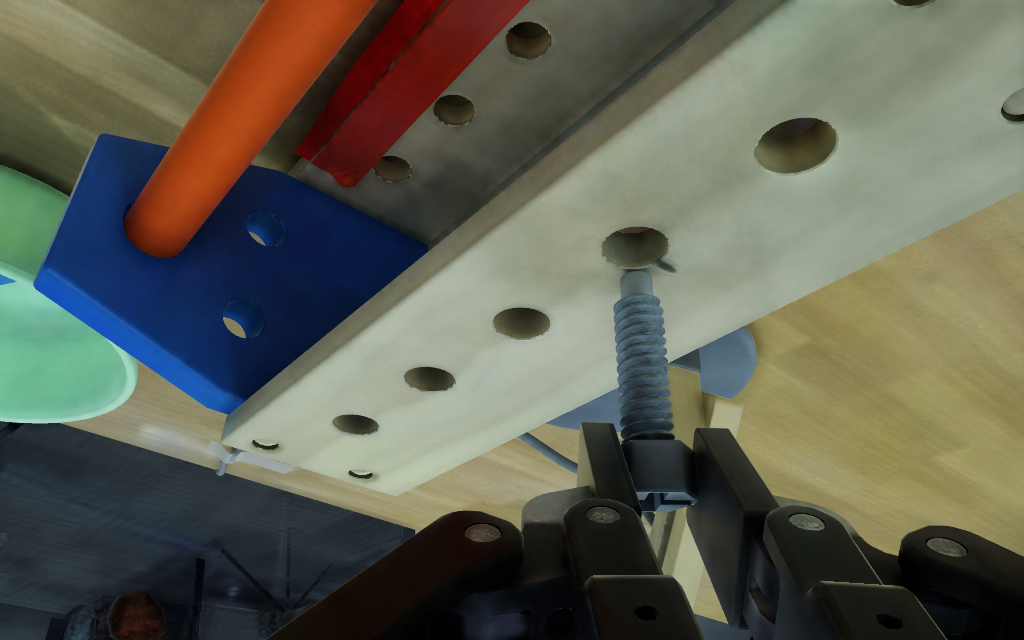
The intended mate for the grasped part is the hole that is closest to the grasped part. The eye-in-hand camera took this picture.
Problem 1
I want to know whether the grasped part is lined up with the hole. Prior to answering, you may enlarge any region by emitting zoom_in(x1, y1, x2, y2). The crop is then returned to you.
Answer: zoom_in(490, 170, 790, 470)
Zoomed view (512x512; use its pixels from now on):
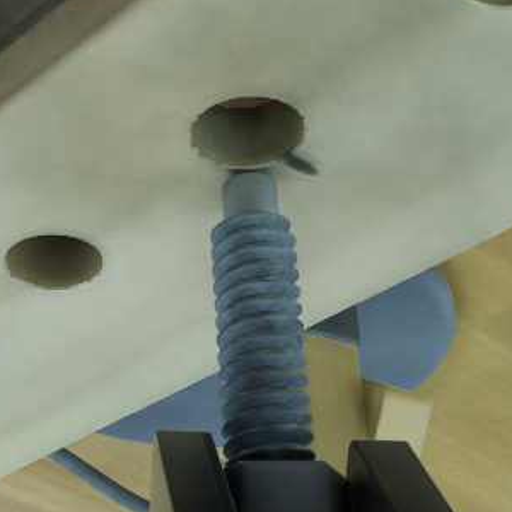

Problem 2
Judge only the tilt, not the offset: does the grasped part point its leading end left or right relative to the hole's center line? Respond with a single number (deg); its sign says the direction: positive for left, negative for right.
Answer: 0

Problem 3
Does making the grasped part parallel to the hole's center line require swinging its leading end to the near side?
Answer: no

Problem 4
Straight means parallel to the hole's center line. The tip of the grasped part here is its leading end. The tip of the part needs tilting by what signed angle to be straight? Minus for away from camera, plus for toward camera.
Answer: -7°

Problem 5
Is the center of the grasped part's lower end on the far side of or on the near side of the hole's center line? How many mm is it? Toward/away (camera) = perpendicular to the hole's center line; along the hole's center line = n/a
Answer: far side, 9.2 mm

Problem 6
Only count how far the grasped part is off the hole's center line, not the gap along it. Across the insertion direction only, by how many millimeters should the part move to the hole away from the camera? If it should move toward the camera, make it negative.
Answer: -9.2 mm
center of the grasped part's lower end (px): (248, 183)
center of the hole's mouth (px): (247, 133)
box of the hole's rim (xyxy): [191, 98, 304, 167]
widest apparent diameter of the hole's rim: 114 px
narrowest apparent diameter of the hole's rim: 69 px
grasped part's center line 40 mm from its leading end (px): (270, 474)
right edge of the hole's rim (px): (305, 129)
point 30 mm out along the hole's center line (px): (261, 337)
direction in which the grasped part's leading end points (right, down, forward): [0.00, -0.90, 0.44]
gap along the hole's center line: 1.2 mm
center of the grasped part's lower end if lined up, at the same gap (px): (248, 141)
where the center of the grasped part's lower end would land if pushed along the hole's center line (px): (248, 176)
